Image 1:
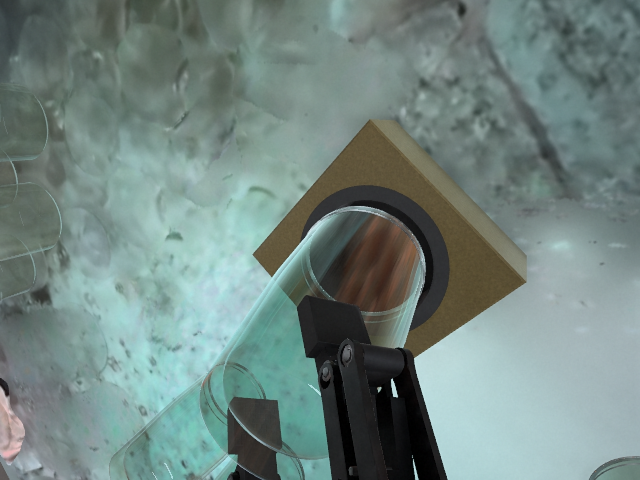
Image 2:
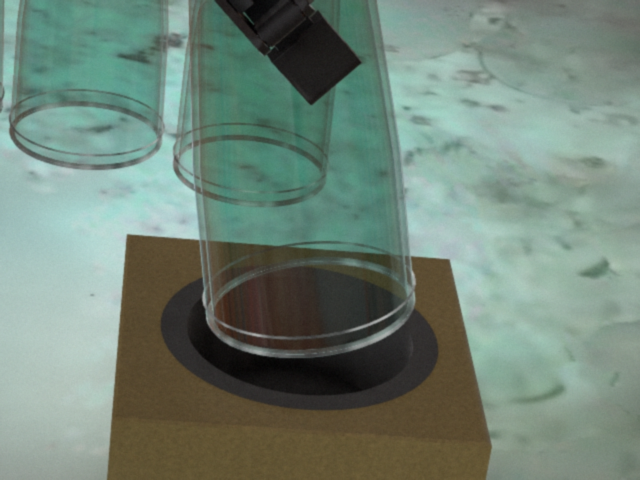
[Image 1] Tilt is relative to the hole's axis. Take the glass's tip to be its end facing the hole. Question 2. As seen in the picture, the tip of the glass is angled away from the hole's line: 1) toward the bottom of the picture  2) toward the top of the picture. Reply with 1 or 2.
2
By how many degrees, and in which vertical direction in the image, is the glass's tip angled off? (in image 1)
10° up
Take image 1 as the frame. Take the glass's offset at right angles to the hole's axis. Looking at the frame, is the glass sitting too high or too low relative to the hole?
Too high
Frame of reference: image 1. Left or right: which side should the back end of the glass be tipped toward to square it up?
Left
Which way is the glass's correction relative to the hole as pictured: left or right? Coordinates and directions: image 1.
Left
